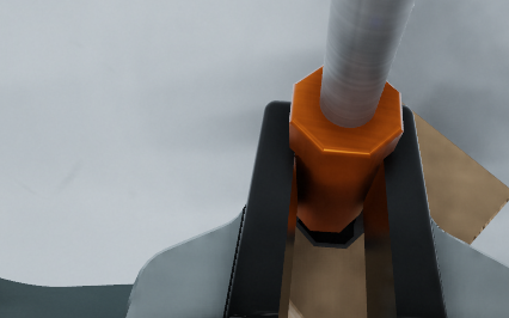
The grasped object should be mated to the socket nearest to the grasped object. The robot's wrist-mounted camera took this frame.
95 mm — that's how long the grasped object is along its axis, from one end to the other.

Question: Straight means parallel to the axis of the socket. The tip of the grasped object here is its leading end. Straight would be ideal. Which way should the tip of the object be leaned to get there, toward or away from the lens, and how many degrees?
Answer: Toward the lens, 6°
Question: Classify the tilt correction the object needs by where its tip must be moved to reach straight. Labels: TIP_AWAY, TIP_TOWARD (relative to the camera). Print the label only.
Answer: TIP_TOWARD
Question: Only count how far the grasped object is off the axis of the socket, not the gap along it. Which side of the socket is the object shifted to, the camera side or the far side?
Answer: The camera side, 1.9 mm.
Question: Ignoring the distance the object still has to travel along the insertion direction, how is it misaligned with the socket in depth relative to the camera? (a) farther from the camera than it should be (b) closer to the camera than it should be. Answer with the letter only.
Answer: b
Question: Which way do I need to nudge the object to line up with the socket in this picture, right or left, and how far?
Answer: Right, 2.0 mm
